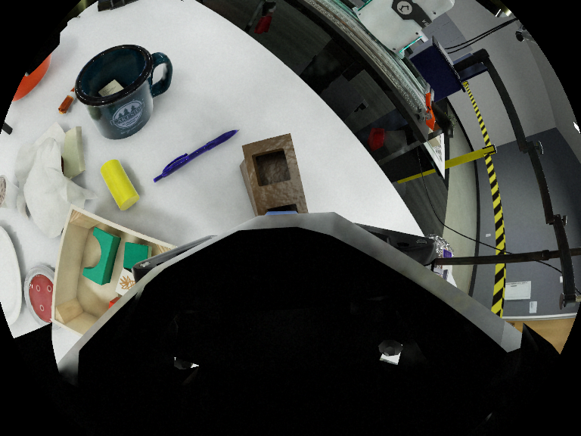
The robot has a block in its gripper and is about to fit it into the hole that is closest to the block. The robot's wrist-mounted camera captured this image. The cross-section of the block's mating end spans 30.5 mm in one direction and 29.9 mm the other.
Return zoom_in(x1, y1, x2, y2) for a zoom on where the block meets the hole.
zoom_in(230, 170, 330, 270)
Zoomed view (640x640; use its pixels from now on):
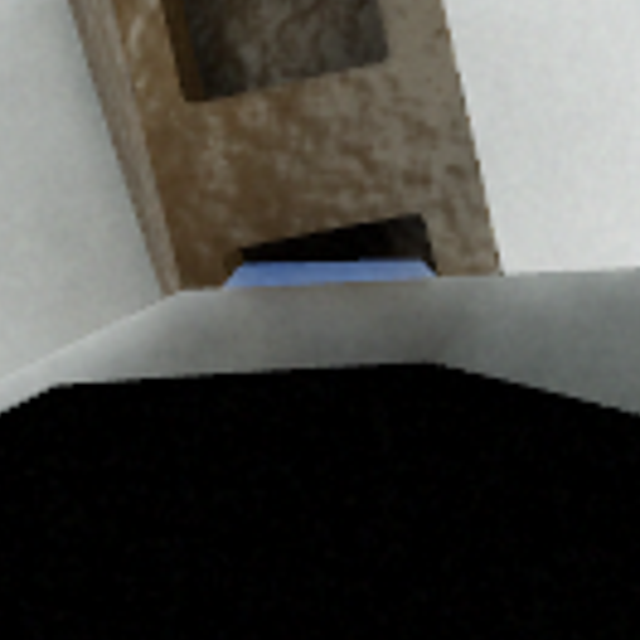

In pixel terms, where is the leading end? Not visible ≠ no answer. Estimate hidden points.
(336, 357)

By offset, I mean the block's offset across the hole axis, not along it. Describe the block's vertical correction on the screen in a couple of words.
Move it up

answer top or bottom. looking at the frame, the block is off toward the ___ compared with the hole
bottom

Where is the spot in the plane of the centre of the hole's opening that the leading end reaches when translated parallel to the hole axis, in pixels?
(342, 341)

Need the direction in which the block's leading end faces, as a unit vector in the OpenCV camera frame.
[-0.03, -0.10, 0.99]

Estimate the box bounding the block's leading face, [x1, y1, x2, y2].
[235, 256, 435, 457]

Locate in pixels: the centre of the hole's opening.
(345, 332)

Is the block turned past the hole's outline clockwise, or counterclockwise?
clockwise

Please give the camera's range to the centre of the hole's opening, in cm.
21.9 cm

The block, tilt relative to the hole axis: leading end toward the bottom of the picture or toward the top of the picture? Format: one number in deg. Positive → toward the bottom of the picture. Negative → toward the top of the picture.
5

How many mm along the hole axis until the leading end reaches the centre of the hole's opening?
Hard to tell from nearly end-on: roughly 7 to 30 mm. A look from the side would settle it.
